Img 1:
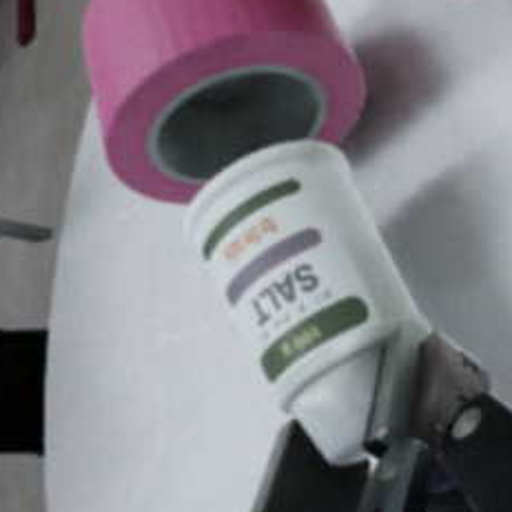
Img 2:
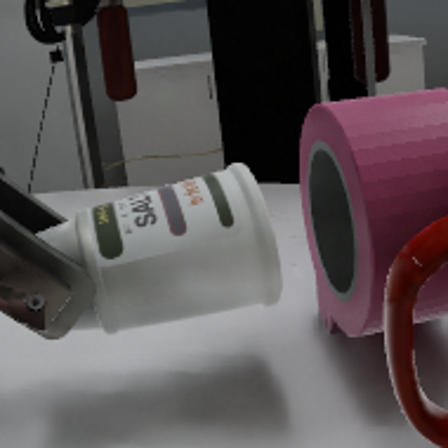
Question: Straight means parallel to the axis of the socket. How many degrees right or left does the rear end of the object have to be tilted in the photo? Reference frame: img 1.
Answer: 6° left.

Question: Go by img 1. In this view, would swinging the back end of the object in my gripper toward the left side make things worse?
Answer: No
